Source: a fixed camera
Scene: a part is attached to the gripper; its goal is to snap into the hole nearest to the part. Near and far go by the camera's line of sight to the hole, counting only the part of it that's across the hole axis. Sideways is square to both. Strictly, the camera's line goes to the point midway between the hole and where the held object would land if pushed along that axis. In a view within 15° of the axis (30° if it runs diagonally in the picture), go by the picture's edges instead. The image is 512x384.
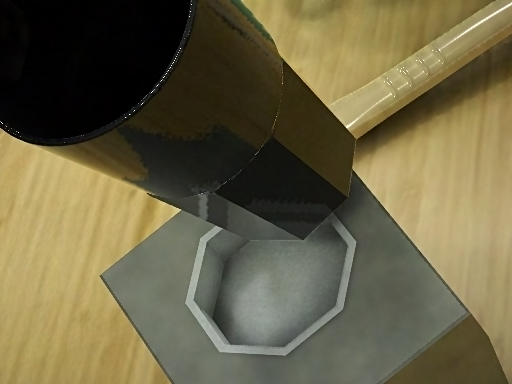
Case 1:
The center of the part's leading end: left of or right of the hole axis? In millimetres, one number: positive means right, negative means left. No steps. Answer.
27.2
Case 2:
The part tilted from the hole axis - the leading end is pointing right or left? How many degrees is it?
Right, 8 degrees
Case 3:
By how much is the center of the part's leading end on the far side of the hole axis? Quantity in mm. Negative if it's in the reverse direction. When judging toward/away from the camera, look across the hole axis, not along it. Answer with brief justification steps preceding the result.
Leading end at [288, 171], hole at [269, 272]
Gap along the axis ≈ 9.2 mm
Pushed straight in, it lands at [298, 183]
Its miss has a component of 49.0 px away from the camera
Scale that way ≈ 2.4 px/mm
Offset = 49.0 / 2.4 = 20.4 mm
Answer: 20.4
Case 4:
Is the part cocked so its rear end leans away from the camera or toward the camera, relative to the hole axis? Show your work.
Leading end at [288, 171]
50 mm back along its center line: [216, 119]
If it were straight, that would be at [230, 99]
The difference has a component of 5.3 px toward the camera
At about 2.43 px/mm, that's 5.3 / 2.43 = 2.2 mm
Its rear end leans asin(2.2 / 50) = 3° that way, so its leading end points away from the camera
Answer: Toward
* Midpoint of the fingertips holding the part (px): [8, 51]
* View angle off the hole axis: 35 degrees
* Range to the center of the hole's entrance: 69.1 cm
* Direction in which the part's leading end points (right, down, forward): [0.47, 0.32, 0.82]
